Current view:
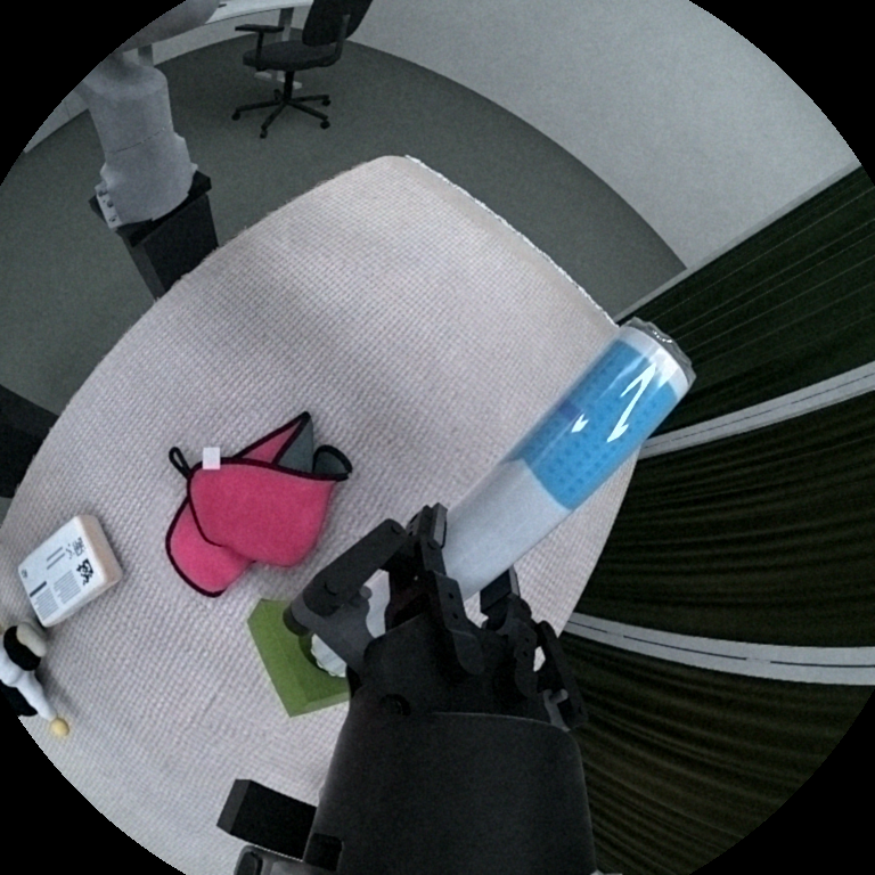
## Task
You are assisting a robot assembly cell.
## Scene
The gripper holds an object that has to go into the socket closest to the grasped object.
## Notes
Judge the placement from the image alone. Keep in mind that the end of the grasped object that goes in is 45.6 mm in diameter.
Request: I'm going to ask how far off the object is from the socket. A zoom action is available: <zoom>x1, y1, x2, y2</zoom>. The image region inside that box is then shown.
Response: <zoom>200, 470, 460, 730</zoom>
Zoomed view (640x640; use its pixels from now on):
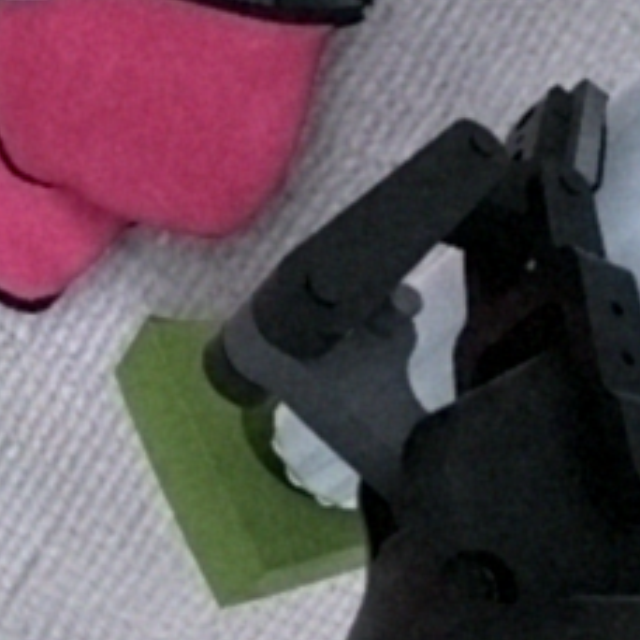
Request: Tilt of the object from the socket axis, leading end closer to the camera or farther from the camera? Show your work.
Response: Leading end at [334, 446]
50 mm back along its center line: [416, 386]
If it were straight, that would be at [418, 364]
The difference has a component of 15.8 px closer to the camera
At about 2.06 px/mm, that's 15.8 / 2.06 = 7.7 mm
Its back end leans asin(7.7 / 50) = 9° that way, so its leading end points farther from the camera
Answer: Farther
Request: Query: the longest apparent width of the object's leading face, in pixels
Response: 138
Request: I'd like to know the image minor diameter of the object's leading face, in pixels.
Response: 105
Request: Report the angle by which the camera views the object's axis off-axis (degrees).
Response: 36
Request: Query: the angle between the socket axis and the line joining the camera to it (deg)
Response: 44
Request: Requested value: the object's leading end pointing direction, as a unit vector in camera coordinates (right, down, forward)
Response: [-0.64, 0.71, 0.29]
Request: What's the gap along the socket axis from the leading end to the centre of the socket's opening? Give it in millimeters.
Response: 5.0 mm
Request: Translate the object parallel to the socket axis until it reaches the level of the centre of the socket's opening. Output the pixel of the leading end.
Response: [327, 454]
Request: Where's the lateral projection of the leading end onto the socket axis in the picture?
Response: [319, 428]
